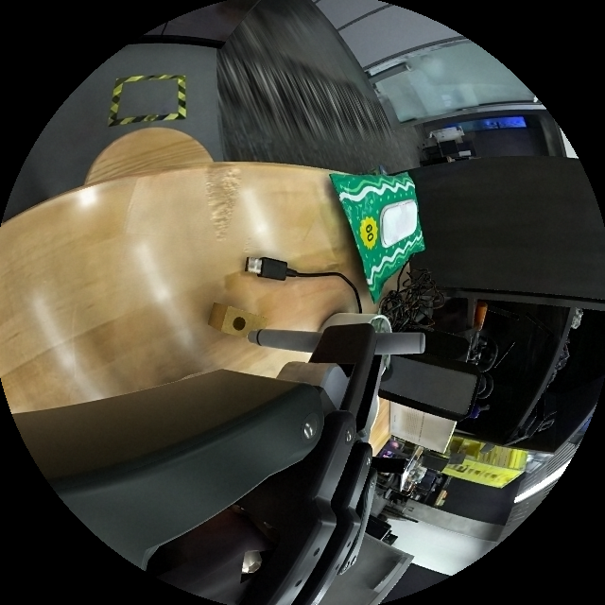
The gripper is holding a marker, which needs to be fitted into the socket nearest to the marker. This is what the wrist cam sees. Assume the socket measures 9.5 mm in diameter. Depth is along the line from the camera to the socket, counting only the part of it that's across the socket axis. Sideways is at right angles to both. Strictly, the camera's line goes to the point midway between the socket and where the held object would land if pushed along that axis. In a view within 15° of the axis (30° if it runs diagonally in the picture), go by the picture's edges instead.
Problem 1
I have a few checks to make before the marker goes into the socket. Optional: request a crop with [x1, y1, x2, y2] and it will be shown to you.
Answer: [200, 270, 300, 370]
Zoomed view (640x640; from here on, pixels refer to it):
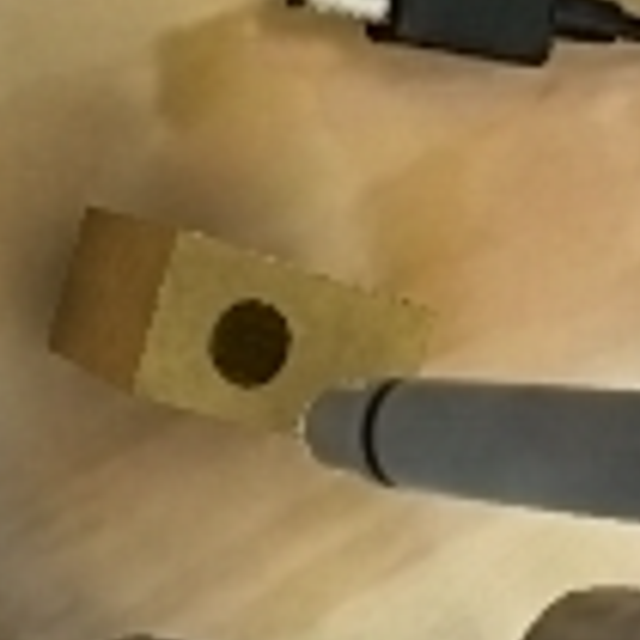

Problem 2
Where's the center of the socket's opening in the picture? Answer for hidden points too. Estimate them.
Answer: [250, 343]

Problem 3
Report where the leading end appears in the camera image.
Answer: [292, 423]

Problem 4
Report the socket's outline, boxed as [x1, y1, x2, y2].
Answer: [210, 298, 289, 388]

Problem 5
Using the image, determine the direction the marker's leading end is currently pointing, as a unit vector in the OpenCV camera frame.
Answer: [-0.80, 0.06, 0.60]

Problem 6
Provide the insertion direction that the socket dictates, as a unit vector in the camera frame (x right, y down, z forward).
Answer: [-0.67, -0.07, 0.74]

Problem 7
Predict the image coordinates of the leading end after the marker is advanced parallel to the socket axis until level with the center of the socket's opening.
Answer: [258, 408]

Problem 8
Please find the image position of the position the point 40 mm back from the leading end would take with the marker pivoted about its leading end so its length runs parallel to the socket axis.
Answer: [529, 526]

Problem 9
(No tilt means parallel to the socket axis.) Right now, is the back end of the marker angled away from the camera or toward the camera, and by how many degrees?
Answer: Away from the camera, 7 degrees

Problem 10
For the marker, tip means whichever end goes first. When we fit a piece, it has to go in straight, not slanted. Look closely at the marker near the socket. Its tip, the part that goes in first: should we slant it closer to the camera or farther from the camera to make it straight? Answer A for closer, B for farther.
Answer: B

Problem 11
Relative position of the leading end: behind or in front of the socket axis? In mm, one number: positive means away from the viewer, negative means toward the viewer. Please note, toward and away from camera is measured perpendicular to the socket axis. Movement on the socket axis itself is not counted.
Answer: 3.7

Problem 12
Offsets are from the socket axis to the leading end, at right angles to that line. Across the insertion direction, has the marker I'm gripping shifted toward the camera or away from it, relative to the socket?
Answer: It has shifted away from the camera.

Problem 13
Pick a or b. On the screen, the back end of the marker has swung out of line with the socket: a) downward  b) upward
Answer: b

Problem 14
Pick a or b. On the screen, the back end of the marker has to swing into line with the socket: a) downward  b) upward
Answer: a
